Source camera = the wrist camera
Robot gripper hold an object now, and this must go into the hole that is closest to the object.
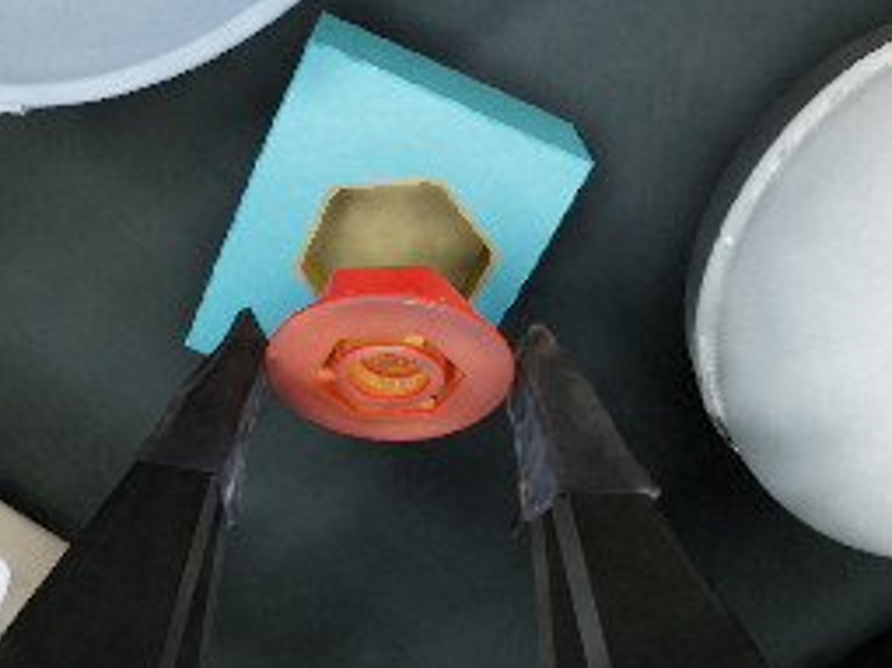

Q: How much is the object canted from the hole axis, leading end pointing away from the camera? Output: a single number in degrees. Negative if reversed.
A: -16.9
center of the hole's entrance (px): (395, 262)
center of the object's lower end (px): (391, 316)
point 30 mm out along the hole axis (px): (392, 364)
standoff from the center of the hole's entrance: 17.4 mm
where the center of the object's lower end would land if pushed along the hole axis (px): (393, 262)
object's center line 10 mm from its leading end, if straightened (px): (390, 353)
